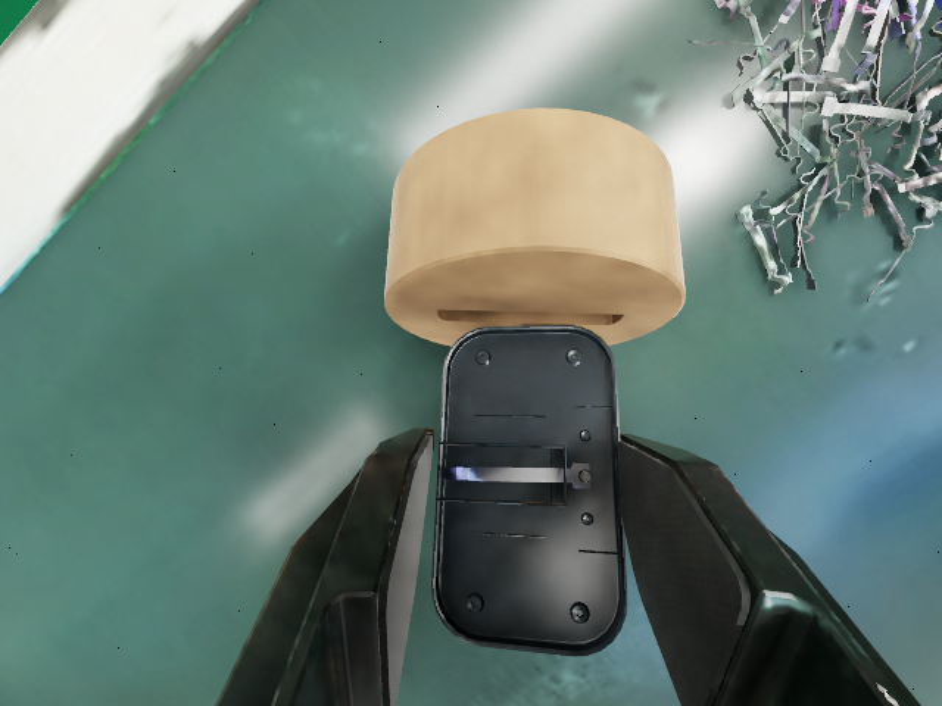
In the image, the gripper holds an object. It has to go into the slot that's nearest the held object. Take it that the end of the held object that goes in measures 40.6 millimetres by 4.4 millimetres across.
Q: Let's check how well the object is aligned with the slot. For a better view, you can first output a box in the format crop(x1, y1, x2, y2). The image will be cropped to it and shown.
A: crop(260, 140, 780, 660)
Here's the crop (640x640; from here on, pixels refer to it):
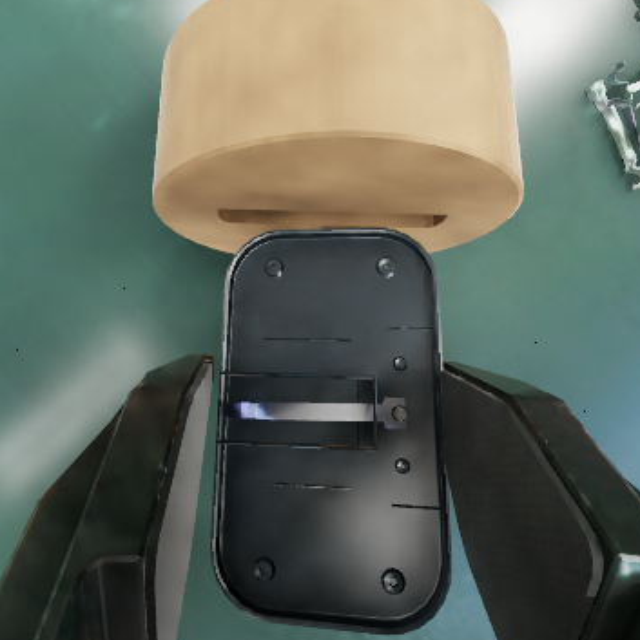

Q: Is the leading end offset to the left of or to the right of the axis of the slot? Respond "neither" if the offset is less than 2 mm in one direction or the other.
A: neither

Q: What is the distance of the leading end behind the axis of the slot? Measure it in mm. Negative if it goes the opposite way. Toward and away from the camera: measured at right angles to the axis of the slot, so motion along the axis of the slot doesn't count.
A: 1.6

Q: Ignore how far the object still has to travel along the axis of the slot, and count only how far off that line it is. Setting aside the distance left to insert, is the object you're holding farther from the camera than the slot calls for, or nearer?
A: Farther

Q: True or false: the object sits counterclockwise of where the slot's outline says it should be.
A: True.
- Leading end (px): (329, 231)
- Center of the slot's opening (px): (330, 218)
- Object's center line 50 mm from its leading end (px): (327, 500)
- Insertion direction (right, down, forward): [0.03, -0.97, 0.26]
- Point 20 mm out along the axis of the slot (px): (330, 318)
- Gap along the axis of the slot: 2.1 mm
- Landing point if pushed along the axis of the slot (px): (329, 221)
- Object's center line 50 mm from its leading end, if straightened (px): (330, 500)
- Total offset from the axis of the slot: 1.7 mm
